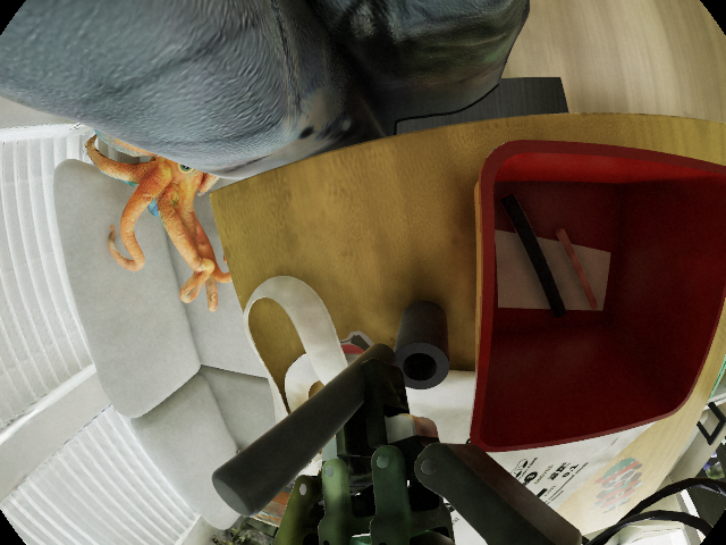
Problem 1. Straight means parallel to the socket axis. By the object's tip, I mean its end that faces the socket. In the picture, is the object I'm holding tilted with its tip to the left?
No
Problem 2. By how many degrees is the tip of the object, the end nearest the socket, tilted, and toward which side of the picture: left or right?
13° to the right
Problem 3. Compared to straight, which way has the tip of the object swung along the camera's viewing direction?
Away from the camera
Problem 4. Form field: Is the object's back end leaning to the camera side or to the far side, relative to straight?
The back end leans 8° to the camera side.
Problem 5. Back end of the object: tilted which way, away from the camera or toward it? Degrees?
Toward the camera, 8°
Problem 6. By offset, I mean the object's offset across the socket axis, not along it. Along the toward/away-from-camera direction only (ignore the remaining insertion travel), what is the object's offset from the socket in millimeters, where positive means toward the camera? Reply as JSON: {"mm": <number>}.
{"mm": 6.3}
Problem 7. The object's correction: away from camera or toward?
Away from the camera.
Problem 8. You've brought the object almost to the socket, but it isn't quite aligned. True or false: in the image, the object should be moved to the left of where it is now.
False
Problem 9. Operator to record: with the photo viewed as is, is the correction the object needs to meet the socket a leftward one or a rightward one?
Rightward
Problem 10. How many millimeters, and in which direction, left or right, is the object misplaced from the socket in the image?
20.6 mm, left
